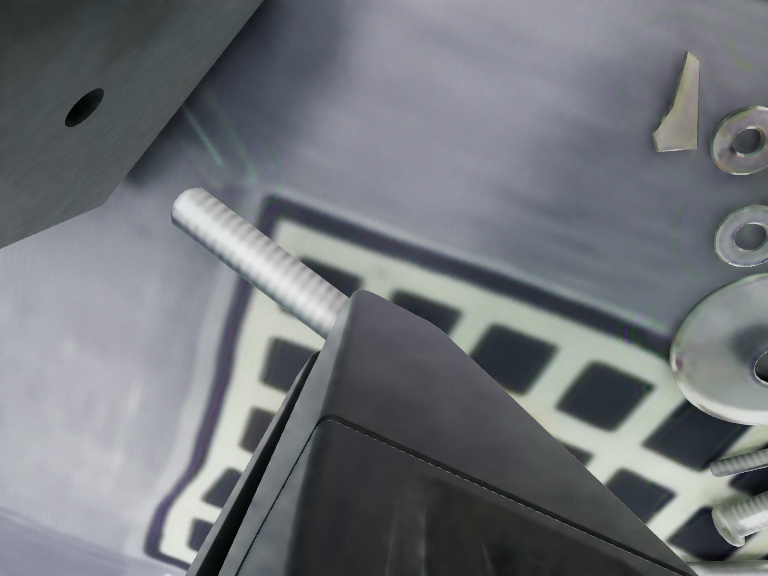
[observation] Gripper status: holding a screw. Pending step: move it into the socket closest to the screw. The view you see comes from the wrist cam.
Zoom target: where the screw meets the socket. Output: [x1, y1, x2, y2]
[0, 0, 410, 410]
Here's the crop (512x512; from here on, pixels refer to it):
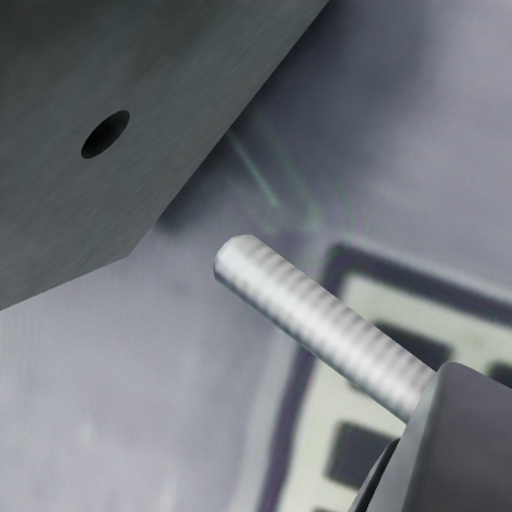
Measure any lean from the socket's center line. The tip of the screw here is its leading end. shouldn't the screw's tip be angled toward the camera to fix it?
yes
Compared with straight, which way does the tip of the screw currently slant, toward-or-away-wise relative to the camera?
Away from the camera
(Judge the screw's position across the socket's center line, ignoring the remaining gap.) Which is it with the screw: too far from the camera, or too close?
Too close to the camera, 4 mm.
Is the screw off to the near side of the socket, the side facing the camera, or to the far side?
near
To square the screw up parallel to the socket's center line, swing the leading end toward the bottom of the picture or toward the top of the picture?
Up
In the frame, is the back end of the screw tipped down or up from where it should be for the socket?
up
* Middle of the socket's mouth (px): [106, 134]
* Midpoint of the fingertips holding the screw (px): [467, 443]
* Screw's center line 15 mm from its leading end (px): [355, 349]
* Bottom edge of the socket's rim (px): [82, 158]
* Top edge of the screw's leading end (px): [247, 230]
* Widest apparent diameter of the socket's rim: 65 px
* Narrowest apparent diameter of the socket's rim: 23 px
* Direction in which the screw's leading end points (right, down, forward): [-0.80, -0.60, 0.06]
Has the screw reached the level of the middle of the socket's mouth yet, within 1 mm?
No
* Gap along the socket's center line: 16 mm
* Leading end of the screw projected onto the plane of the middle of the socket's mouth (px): [88, 130]
